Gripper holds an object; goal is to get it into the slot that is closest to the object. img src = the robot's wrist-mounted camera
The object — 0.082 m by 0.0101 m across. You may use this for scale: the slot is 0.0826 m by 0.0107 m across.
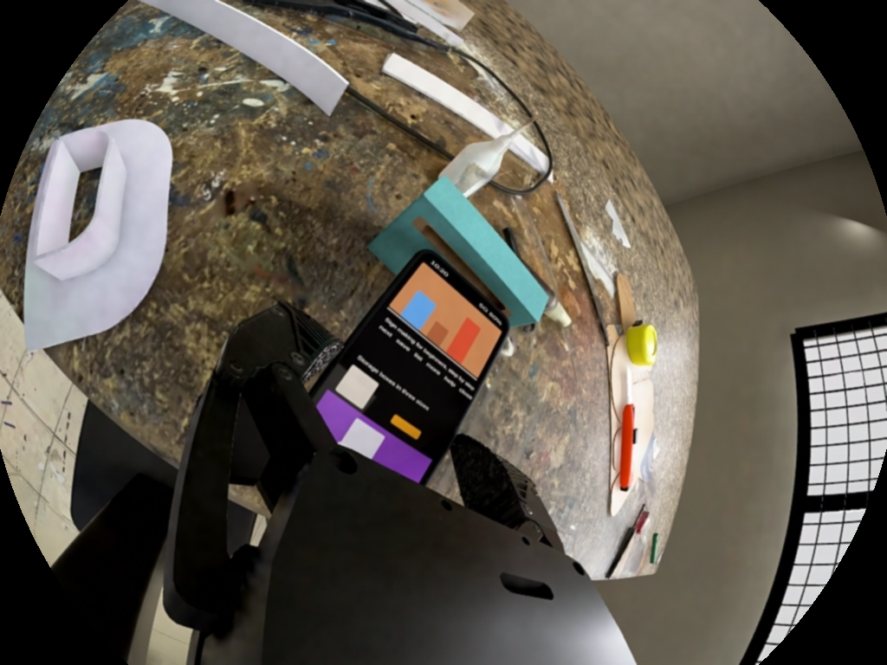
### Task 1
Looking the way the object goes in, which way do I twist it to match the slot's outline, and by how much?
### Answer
Clockwise, 8°
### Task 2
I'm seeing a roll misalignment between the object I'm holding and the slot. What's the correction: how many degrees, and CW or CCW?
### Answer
8° CW
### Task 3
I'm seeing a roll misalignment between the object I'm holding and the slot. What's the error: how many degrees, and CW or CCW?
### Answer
8° CCW
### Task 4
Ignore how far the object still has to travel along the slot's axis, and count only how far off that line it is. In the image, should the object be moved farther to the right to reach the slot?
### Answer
No
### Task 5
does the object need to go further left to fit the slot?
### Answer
yes
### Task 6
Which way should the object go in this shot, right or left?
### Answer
It should go left.
